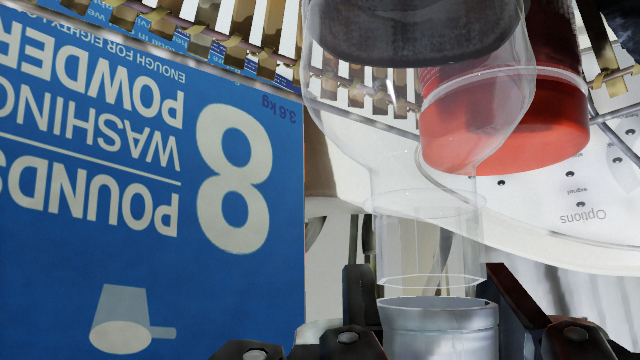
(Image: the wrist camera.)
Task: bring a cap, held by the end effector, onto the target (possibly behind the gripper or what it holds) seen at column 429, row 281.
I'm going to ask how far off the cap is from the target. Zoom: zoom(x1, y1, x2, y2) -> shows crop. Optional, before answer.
zoom(370, 180, 550, 360)
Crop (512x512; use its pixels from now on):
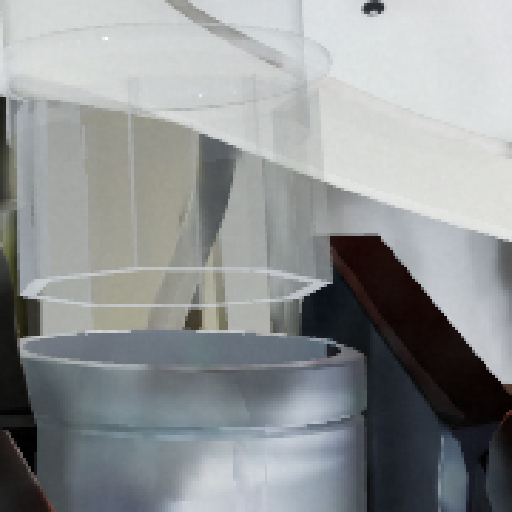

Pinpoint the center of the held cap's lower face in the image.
(178, 346)

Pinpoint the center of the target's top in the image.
(169, 289)

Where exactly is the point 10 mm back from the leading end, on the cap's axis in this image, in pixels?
(180, 464)

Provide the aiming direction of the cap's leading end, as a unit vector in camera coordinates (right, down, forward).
[0.00, -1.00, 0.09]

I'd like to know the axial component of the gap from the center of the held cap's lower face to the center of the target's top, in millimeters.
4.5 mm

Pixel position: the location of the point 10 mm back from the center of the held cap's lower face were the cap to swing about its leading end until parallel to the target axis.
(184, 466)

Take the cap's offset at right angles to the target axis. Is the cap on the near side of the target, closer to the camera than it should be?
No

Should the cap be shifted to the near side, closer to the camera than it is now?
Yes

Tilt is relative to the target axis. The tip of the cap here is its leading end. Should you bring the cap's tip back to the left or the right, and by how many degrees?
The left, 2°

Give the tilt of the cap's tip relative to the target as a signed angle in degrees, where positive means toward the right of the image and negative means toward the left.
+2°

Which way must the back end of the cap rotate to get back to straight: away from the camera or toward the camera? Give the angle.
Toward the camera, 12°

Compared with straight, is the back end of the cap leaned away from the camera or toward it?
Away from the camera
